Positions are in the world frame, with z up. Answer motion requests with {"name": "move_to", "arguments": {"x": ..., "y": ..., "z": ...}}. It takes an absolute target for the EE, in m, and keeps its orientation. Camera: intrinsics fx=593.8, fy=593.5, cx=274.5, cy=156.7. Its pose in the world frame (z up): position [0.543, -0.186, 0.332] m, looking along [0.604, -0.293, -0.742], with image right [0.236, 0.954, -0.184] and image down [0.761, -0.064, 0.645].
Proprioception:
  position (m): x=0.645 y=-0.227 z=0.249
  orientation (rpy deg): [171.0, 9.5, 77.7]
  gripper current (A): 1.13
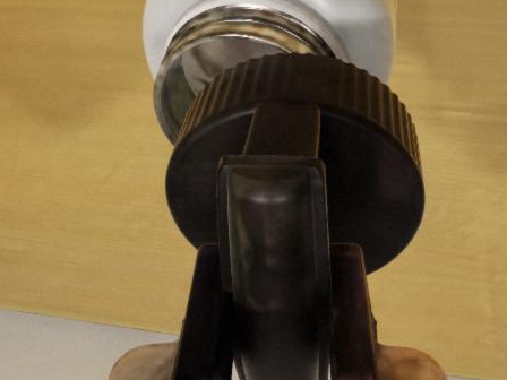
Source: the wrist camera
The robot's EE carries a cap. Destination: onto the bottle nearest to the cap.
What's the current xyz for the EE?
x=0.645 y=-0.227 z=0.249
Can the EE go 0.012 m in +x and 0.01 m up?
{"name": "move_to", "arguments": {"x": 0.657, "y": -0.227, "z": 0.259}}
